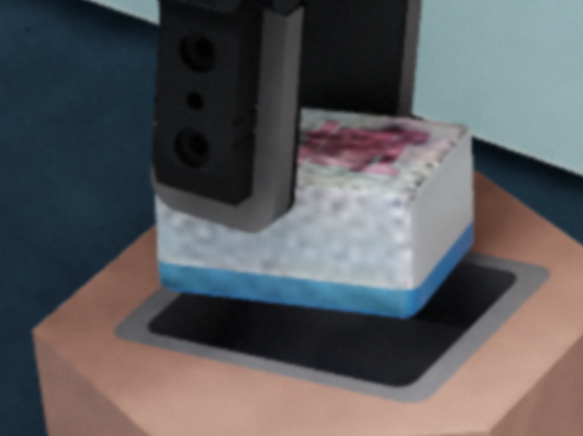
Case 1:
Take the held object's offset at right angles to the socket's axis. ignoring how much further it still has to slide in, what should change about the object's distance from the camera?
make it closer
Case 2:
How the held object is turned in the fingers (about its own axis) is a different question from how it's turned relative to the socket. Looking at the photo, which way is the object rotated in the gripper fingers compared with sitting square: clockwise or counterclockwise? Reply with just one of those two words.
counterclockwise
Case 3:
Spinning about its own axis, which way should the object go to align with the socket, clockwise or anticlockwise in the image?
It should go clockwise.
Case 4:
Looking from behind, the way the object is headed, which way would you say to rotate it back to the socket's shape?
Clockwise.
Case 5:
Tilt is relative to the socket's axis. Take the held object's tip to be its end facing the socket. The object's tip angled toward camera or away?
toward
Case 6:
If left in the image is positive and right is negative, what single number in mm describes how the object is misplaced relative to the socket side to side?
+1.7 mm
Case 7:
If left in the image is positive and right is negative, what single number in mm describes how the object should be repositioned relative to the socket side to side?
-1.7 mm
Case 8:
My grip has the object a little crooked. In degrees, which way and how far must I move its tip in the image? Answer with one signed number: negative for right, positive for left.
-4°
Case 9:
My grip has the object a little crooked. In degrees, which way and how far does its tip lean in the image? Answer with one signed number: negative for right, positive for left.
4°
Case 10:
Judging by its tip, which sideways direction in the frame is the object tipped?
Left
